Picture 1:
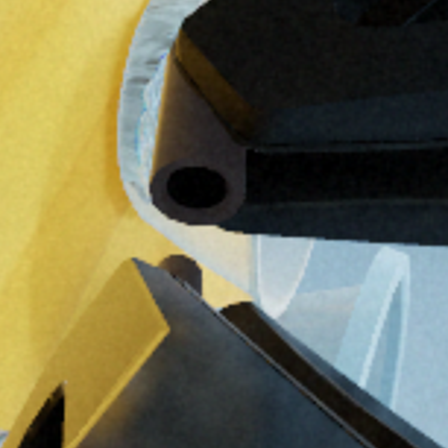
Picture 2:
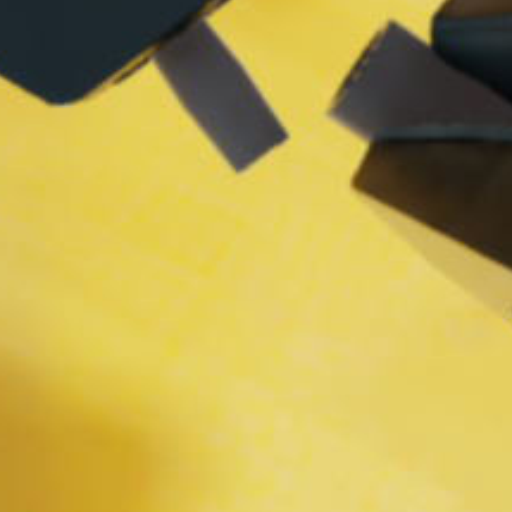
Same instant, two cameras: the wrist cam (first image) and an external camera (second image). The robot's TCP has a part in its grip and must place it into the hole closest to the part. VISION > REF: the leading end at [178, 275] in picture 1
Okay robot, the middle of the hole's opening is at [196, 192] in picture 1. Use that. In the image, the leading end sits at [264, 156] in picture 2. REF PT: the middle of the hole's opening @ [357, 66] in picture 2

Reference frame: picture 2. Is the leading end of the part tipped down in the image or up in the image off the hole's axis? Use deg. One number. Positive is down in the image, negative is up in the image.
20

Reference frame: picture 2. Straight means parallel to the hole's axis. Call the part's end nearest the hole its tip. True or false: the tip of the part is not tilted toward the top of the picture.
True

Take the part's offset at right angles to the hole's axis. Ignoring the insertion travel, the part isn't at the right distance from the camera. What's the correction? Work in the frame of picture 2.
Move it farther from the camera.

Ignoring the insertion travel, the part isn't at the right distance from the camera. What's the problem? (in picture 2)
It's too close to the camera.
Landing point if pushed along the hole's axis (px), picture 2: [288, 172]
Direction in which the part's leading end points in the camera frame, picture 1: [0.01, -0.31, 0.95]
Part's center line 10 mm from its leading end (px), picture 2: [179, 41]
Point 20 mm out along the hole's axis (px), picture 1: [179, 378]
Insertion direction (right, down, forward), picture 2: [0.83, 0.56, 0.08]
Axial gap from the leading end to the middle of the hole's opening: 2.1 mm
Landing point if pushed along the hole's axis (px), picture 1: [179, 259]

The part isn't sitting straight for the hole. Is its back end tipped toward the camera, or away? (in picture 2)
Away
